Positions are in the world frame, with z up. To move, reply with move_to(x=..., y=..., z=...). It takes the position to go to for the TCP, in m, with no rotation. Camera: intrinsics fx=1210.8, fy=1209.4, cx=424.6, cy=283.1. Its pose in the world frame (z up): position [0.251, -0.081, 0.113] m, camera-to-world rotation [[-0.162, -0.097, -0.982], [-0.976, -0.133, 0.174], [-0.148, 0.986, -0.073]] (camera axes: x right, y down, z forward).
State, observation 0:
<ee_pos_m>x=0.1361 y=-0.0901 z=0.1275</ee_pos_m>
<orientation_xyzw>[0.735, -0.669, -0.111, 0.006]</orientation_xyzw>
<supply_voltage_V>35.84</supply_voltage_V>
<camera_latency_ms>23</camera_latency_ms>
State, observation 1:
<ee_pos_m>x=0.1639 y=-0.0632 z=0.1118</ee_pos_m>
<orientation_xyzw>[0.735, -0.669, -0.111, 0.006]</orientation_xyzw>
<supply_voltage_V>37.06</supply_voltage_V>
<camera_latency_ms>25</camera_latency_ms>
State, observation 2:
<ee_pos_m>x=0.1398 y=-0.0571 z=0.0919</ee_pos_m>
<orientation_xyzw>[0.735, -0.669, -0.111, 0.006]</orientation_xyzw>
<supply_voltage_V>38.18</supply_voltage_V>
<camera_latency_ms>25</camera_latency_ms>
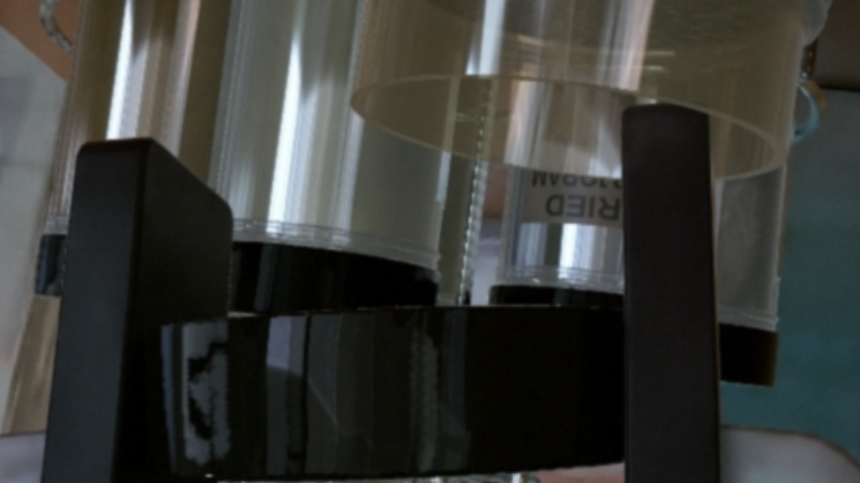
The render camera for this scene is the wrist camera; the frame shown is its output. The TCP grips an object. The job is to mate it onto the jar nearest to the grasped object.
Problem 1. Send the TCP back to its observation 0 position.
move_to(x=0.1361, y=-0.0901, z=0.1275)

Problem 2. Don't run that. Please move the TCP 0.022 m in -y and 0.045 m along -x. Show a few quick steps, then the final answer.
Now at x=0.1398 y=-0.0571 z=0.0919
Move by x=-0.0450 y=-0.0220 z=0.0000
x: 0.1398 - 0.0450 = 0.0948
y: -0.0571 - 0.0220 = -0.0791
z: 0.0919 + 0.0000 = 0.0919
Answer: move_to(x=0.0948, y=-0.0791, z=0.0919)

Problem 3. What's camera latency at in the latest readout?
25 ms
